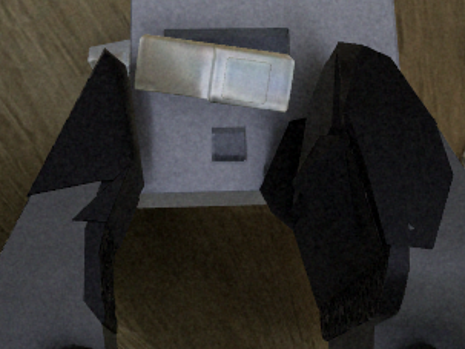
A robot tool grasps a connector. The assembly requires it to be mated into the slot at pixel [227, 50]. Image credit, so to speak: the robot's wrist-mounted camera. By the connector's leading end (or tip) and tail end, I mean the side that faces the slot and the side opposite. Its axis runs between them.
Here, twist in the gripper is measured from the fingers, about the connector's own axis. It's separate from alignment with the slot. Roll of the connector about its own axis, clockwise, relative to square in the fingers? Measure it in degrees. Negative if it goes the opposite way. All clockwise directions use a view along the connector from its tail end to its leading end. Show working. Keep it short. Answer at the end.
Across its leading end, its midline runs from (139, 59) to (285, 79)
Square in the fingers, that would run from (138, 69) to (286, 68)
So it's rolled about 8° clockwise
So: 8
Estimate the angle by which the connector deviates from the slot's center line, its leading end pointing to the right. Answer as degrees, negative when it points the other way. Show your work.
Leading end at (213, 69)
10 mm back along its center line: (214, 76)
If it were straight, that would be at (213, 51)
The difference has a component of 1.8 px to the right
At about 6.18 px/mm, that's 1.8 / 6.18 = 0.3 mm
Its tail end leans asin(0.3 / 10) = 2° that way, so its leading end points to the left
So: -2
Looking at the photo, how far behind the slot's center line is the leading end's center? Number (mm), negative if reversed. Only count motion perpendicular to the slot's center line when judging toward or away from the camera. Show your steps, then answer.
Leading end at (213, 69), slot at (227, 50)
Gap along the axis ≈ 25.3 mm
Pushed straight in, it lands at (212, 104)
Its miss has a component of 54.3 px toward the viewer
Scale that way ≈ 4.62 px/mm
Offset = 54.3 / 4.62 = 11.8 mm
So: -11.8
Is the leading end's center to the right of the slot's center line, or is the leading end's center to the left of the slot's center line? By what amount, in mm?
2.5 mm left
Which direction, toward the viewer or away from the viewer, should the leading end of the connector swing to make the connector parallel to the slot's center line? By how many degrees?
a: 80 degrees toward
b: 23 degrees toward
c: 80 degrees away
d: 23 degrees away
b
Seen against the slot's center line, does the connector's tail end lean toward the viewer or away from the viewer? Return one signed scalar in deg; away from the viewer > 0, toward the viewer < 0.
-23
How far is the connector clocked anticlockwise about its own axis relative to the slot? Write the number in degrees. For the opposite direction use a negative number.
-9
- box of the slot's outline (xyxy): [163, 27, 291, 73]
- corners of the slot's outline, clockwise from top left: (163, 28), (288, 27), (291, 71), (163, 73)
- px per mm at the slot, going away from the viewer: 4.5
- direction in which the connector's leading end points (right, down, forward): [-0.08, -0.10, 0.99]
